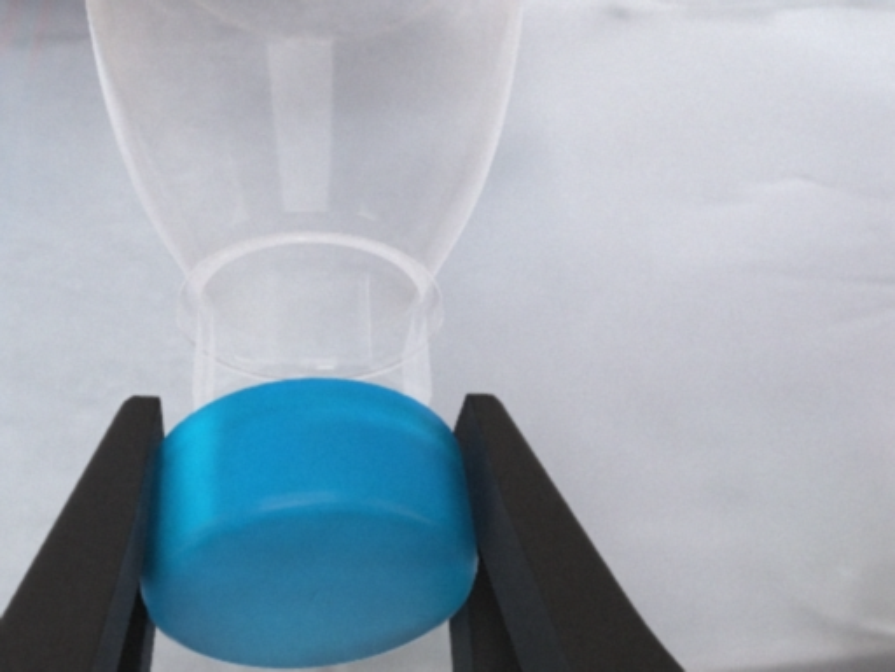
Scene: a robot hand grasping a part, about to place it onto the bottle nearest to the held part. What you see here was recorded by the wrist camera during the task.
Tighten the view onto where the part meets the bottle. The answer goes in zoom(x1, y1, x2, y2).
zoom(0, 162, 510, 672)
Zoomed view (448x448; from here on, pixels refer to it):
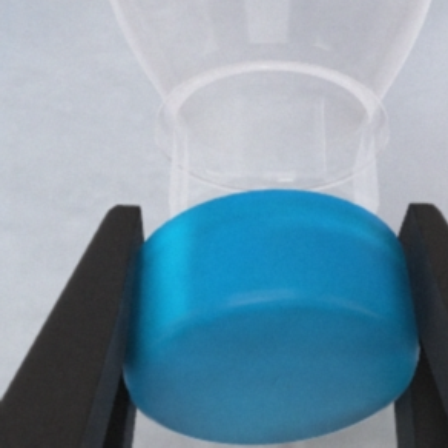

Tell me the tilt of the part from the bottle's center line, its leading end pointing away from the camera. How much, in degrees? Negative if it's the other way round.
13

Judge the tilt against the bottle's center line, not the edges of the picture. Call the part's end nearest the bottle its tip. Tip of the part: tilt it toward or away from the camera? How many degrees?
Toward, 13°

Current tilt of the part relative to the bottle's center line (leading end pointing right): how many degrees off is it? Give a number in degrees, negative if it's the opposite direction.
-2

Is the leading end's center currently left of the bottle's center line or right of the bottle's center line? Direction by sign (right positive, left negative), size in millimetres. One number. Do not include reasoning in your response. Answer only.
0

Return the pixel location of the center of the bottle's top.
(274, 222)

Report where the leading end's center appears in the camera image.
(271, 277)

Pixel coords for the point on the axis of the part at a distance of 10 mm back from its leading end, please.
(275, 349)

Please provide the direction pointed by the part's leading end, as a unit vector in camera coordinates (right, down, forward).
[-0.14, -0.71, 0.69]

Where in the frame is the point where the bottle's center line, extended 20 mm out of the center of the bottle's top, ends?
(275, 380)

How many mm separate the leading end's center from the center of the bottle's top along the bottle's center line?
8 mm

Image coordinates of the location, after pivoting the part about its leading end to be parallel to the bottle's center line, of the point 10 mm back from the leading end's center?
(272, 358)

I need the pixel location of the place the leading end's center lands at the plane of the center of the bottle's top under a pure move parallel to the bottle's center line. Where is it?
(271, 221)
